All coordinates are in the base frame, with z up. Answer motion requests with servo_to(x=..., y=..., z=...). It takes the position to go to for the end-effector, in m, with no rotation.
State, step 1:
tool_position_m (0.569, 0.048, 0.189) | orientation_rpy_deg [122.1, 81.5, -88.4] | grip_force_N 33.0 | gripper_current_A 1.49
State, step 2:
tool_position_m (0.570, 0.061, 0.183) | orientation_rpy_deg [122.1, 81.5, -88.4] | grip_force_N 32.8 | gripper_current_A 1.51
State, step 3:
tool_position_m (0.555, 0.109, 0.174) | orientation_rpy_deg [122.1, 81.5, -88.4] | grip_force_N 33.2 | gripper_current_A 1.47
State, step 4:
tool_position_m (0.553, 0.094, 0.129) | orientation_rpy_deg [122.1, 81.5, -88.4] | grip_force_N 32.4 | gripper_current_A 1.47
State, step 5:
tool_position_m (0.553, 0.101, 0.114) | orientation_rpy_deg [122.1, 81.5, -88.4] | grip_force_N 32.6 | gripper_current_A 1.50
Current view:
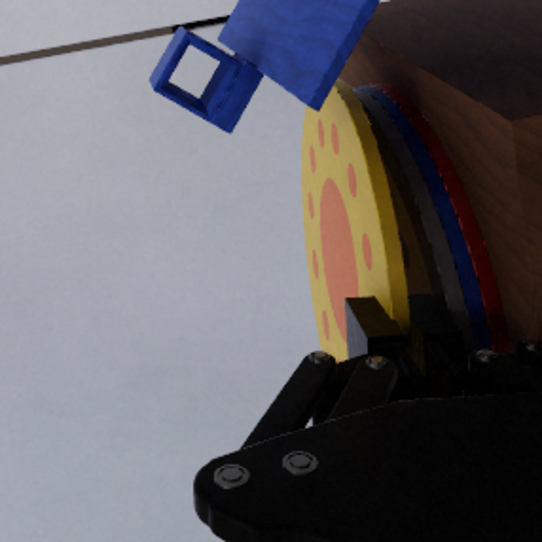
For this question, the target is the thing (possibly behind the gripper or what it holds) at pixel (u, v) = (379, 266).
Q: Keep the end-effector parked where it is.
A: servo_to(x=0.553, y=0.101, z=0.114)
